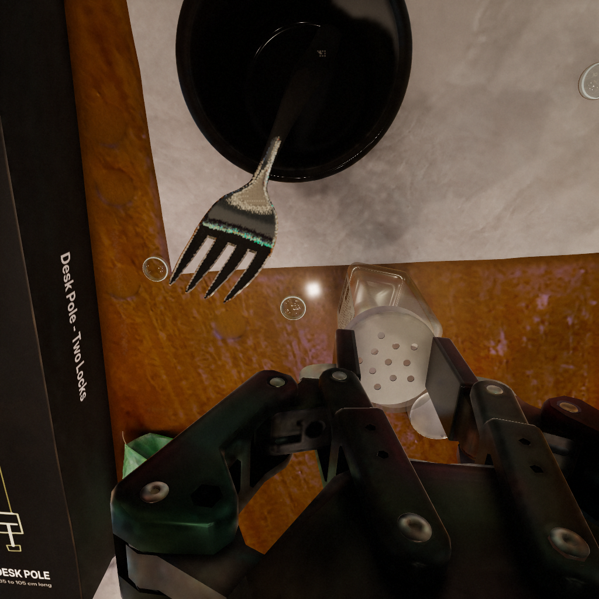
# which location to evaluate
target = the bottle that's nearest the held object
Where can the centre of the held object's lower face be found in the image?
(385, 351)

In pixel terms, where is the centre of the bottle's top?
(397, 376)

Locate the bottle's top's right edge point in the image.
(440, 365)

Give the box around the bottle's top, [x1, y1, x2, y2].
[353, 338, 441, 413]

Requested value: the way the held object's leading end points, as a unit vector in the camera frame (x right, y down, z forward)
[0.05, -0.27, 0.96]

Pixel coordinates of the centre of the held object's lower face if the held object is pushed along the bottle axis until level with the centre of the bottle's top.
(384, 348)

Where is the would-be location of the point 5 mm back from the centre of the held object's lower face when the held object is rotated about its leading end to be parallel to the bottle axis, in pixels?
(387, 357)

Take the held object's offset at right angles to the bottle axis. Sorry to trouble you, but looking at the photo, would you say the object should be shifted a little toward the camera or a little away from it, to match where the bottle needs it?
away

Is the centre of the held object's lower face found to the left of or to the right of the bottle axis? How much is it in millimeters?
left, 2 mm

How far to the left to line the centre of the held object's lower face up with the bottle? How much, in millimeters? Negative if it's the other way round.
-2

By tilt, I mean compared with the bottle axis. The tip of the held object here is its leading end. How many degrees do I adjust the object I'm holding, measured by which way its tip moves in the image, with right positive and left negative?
2°

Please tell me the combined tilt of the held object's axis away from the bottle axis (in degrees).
5°
